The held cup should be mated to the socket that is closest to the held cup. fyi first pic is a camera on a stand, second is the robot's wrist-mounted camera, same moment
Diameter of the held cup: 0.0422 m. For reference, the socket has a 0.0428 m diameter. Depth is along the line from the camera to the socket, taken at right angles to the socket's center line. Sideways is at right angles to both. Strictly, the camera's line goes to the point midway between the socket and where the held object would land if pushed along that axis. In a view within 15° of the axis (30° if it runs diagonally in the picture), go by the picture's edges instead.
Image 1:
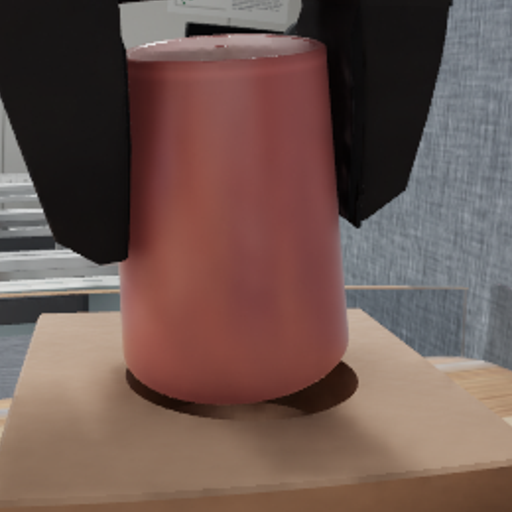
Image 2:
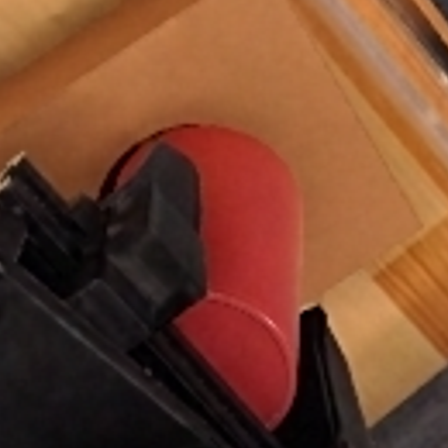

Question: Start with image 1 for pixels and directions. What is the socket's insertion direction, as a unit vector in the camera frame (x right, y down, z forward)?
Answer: [-0.09, 0.95, 0.31]
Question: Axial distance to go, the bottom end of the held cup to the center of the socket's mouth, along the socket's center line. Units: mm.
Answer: 5.8 mm
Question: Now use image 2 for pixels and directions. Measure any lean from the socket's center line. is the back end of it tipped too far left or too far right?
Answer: left
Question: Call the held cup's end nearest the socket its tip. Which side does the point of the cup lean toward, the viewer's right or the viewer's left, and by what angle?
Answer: The viewer's right, 14°
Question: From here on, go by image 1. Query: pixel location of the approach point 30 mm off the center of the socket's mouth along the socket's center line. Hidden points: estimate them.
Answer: (249, 208)
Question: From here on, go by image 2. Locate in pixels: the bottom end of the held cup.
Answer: (206, 212)
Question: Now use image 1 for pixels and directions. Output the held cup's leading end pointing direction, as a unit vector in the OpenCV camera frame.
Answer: [-0.03, 0.84, 0.54]
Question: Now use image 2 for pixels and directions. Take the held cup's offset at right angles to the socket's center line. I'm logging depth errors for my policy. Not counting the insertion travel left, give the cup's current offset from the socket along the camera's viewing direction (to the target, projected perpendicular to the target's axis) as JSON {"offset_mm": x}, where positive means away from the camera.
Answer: {"offset_mm": -1.3}
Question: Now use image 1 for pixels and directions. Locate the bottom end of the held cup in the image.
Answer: (235, 336)
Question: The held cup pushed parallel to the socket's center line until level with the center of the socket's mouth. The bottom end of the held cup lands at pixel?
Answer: (234, 365)
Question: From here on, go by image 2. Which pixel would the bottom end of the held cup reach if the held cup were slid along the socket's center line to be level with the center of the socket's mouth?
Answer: (200, 199)
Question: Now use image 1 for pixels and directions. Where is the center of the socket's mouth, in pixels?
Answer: (242, 372)
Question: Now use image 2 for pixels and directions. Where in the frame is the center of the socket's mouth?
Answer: (188, 211)
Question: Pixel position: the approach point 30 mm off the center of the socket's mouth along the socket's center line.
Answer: (222, 288)
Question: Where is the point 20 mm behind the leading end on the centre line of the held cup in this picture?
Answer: (204, 263)
